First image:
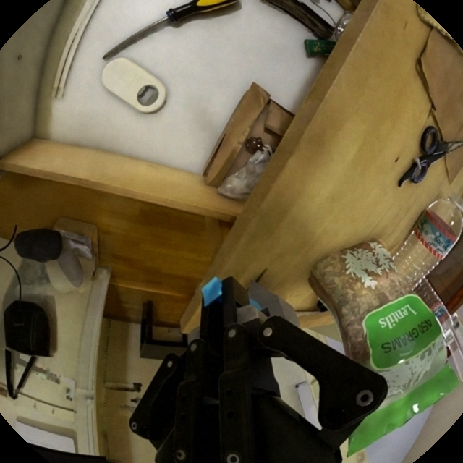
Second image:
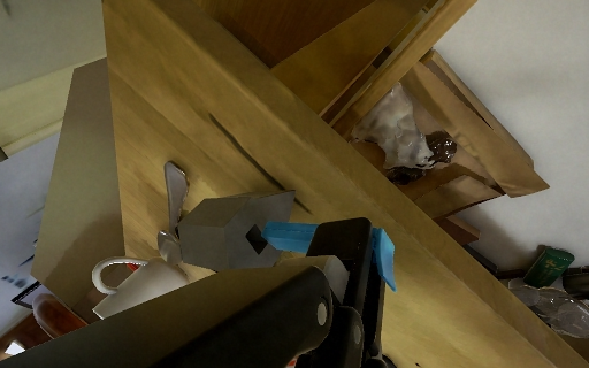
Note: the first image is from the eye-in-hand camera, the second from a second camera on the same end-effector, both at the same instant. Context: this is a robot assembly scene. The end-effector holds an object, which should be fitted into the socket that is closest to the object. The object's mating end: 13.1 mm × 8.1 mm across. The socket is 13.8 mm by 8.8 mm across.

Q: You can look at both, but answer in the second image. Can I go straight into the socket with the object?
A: Not yet. Twist the object 14 degrees clockwise, as seen from its tail end. Move the object 2.7 mm toward the bottom of the picture. Then guide it straight in.

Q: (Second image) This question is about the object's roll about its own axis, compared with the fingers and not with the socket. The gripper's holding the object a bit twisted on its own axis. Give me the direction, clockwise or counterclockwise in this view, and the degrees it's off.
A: Counterclockwise, 15°
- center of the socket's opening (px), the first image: (262, 314)
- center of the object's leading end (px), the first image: (253, 310)
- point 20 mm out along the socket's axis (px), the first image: (250, 308)
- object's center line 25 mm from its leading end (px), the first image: (237, 302)
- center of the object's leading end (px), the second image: (272, 235)
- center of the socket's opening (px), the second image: (257, 239)
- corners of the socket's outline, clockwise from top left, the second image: (255, 223), (268, 242), (258, 255), (244, 236)
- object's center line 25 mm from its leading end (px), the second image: (314, 239)
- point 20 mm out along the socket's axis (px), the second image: (286, 242)
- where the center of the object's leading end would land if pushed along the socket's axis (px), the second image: (257, 234)
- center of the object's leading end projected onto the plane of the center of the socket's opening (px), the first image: (259, 313)
